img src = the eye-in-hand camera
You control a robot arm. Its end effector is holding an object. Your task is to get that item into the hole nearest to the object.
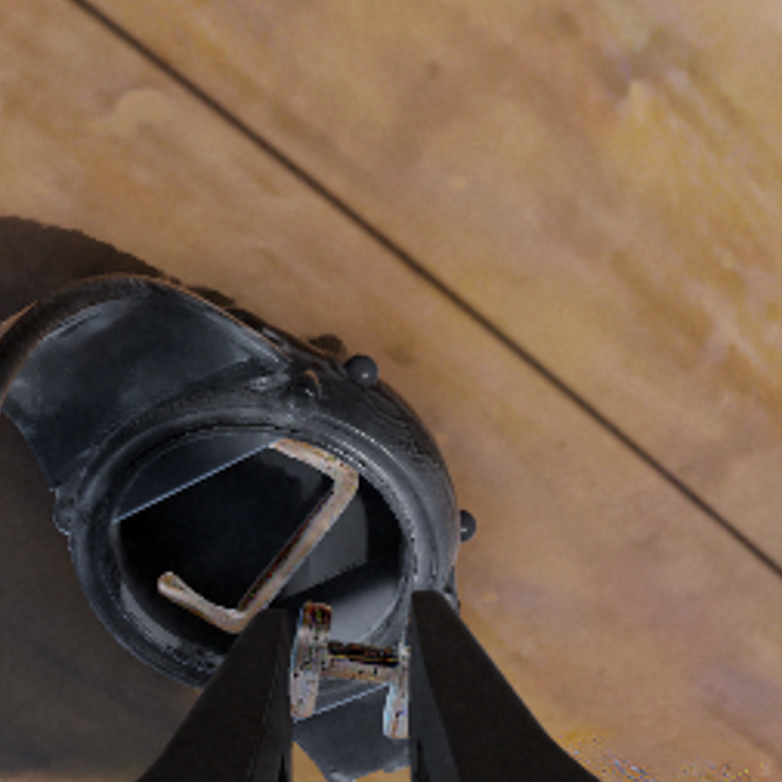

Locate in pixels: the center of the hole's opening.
(255,565)
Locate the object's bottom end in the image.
(357,662)
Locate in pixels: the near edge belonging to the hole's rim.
(265,434)
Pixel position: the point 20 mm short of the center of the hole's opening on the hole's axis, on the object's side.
(236,679)
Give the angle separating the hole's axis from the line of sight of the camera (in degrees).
38
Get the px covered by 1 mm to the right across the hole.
8.4
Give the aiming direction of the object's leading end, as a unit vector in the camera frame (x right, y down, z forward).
[-0.03, -0.35, 0.94]
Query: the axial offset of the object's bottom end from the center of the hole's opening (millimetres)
17.1
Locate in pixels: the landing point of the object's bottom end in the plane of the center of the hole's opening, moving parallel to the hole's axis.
(361,565)
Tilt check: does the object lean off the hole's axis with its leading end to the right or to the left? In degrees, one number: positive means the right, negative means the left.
-1
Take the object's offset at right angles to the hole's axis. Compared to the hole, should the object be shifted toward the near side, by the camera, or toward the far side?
Toward the far side, 1.6 mm.
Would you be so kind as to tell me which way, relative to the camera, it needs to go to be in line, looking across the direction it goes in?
Away from the camera
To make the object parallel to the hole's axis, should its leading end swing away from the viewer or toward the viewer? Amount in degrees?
7 deg toward
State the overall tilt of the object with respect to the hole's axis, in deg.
8
